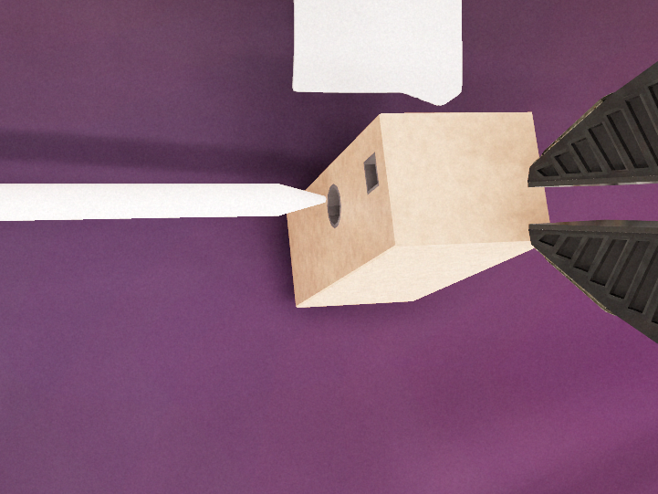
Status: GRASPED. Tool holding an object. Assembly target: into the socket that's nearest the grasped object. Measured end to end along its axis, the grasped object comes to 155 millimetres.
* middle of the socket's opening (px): [334, 206]
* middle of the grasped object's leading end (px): [325, 199]
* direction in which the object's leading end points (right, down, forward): [0.89, -0.02, 0.46]

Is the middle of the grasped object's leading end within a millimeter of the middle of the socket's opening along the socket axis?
yes
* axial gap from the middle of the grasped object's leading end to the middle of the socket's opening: 0.3 mm
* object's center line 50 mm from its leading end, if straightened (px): [144, 204]
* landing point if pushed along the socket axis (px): [326, 199]

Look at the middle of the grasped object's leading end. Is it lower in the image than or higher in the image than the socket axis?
higher

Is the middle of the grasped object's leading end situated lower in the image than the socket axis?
no

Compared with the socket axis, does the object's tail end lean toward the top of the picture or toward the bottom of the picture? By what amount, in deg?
up, 0.9°

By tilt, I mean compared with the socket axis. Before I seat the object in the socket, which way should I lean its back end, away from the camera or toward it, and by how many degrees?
Away from the camera, by 14.4 degrees.

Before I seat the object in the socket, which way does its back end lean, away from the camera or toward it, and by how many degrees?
Toward the camera, by 14.4 degrees.

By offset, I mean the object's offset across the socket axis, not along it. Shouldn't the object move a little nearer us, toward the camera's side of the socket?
Yes
